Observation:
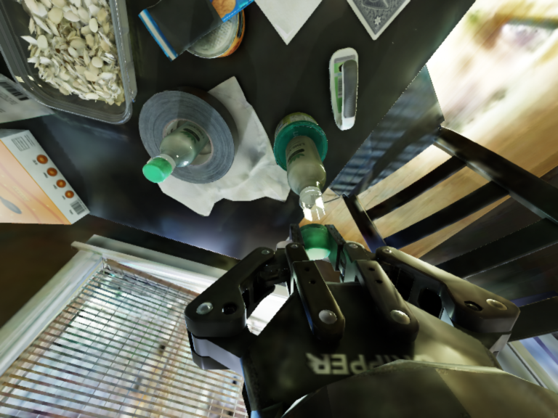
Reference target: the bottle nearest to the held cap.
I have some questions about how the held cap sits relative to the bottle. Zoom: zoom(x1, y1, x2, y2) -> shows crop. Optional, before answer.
zoom(260, 180, 360, 280)
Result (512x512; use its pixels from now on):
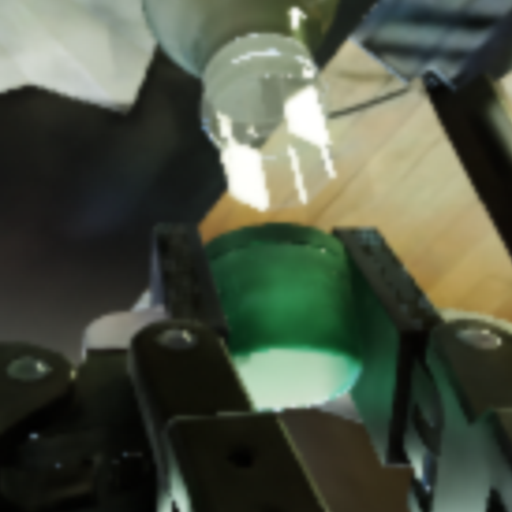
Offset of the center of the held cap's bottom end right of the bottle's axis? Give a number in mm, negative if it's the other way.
-5
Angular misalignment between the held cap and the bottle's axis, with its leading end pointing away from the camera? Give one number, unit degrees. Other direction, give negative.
-15
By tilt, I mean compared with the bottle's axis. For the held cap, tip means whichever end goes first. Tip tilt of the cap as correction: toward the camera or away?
As correction, the tip should be tilted 15° away from the camera.
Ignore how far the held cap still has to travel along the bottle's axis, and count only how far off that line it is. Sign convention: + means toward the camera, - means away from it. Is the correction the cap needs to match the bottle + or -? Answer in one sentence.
The correction is -.
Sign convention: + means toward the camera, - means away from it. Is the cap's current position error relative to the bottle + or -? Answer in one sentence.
The error is +.
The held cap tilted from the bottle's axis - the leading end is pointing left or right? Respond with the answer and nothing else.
Right
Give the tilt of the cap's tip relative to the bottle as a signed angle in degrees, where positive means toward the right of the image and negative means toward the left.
+3°
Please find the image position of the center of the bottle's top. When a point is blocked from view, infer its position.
(279, 170)
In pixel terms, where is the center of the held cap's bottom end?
(267, 262)
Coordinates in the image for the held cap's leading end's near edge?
(257, 223)
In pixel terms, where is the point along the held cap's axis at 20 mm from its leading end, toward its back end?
(281, 376)
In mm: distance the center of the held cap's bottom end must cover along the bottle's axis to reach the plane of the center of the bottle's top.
25 mm
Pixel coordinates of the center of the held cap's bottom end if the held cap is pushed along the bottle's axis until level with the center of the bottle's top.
(249, 165)
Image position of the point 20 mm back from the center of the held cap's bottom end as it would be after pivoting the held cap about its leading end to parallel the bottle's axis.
(285, 357)
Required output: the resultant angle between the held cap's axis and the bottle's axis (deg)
15°
